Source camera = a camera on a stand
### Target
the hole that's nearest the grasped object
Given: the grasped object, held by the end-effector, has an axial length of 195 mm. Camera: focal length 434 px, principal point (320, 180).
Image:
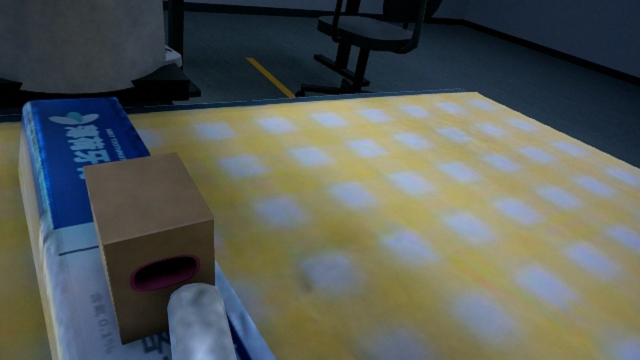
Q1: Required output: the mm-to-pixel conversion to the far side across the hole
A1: 2.7

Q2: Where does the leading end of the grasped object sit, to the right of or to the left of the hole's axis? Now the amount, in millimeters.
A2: right, 5 mm

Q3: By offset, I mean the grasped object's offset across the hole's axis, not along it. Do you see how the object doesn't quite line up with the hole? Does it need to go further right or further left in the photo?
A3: It needs to go further left.

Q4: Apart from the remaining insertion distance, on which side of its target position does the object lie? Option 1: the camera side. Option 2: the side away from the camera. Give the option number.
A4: 2

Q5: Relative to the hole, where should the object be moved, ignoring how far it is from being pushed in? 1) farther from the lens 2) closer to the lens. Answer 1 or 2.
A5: 2

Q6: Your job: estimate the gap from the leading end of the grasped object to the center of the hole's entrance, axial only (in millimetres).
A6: 2 mm

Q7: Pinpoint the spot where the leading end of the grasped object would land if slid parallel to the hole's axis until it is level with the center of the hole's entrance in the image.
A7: (191, 280)

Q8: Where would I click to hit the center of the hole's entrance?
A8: (166, 273)

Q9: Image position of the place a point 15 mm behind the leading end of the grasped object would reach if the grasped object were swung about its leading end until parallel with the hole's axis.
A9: (211, 326)

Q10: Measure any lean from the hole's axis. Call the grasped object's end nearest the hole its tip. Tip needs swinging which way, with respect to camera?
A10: Away from the camera.

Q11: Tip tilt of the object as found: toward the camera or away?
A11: As found, the tip is tilted 5° toward the camera.

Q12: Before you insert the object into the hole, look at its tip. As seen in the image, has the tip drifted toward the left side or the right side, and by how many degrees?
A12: The right side, 12 degrees

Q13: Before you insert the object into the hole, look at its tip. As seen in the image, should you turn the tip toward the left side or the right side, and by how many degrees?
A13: The left side, 12 degrees
